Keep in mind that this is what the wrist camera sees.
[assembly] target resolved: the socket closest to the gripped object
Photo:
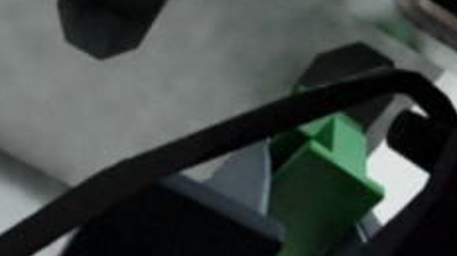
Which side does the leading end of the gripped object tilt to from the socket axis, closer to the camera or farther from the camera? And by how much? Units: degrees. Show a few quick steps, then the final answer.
If it were straight, the gripped object would be seen about 39° from end-on
It's seen about 38° from end-on
Its tail end leans 39 - 38 = 1° closer to the camera, so its leading end points farther from the camera
So: 1° farther
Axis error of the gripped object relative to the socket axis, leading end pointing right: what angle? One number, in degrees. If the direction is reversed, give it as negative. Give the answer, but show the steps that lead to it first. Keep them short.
Leading end at x=299, y=136
30 mm back along its center line: x=289, y=217
If it were straight, that would be at x=283, y=218
The difference has a component of 5.5 px right
At about 4.31 px/mm, that's 5.5 / 4.31 = 1.3 mm
Its tail end leans asin(1.3 / 30) = 2° that way, so its leading end points left
So: -2
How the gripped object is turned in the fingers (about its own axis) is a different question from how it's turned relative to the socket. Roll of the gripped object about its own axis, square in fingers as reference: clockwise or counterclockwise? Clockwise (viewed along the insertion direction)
Clockwise
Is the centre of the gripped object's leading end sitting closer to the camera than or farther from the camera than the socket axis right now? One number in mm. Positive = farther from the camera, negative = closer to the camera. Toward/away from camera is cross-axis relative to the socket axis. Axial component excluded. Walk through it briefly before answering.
Leading end at x=299, y=136, socket at x=329, y=110
Gap along the axis ≈ 4.3 mm
Pushed straight in, it lands at x=301, y=126
Its miss has a component of 20.9 px farther from the camera
Scale that way ≈ 2.98 px/mm
Offset = 20.9 / 2.98 = 7.0 mm
So: +7.0
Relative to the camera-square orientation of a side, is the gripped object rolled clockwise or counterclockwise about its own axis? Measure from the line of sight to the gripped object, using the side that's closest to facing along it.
Clockwise
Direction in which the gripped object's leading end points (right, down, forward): [0.05, -0.44, 0.89]
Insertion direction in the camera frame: [0.10, -0.45, 0.89]
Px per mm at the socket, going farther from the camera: 3.0
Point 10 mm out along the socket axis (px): x=325, y=133
